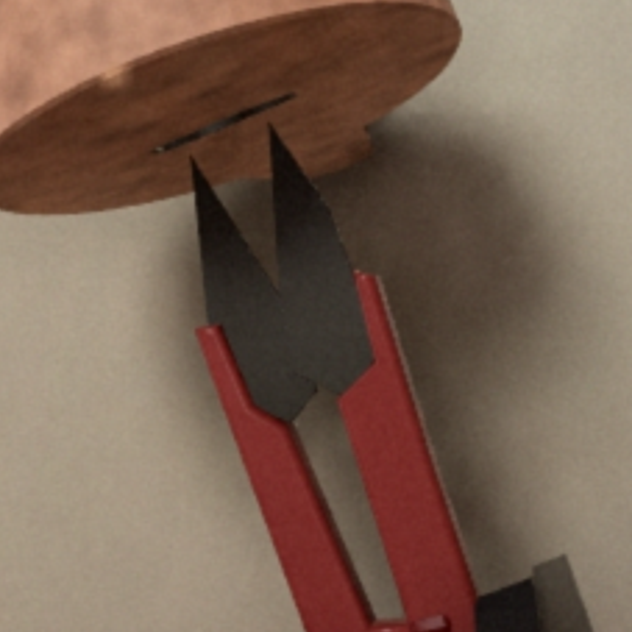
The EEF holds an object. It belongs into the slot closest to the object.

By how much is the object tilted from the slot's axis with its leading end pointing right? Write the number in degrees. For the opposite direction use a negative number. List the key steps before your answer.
Leading end at (229, 138)
50 mm back along its center line: (358, 517)
If it were straight, that would be at (352, 519)
The difference has a component of 6.1 px right
At about 8.23 px/mm, that's 6.1 / 8.23 = 0.7 mm
Its rear end leans asin(0.7 / 50) = 1° that way, so its leading end points left
=> -1
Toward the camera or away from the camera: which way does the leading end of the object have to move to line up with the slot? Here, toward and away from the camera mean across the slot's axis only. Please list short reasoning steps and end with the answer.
Leading end at (229, 138), slot at (223, 124)
Gap along the axis ≈ 1.5 mm
Pushed straight in, it lands at (226, 128)
Its miss has a component of 5.2 px away from the camera
Scale that way ≈ 2.0 px/mm
Offset = 5.2 / 2.0 = 2.6 mm
=> toward
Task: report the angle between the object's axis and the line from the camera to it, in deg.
76°
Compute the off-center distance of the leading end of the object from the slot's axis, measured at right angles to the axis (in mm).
2.6 mm
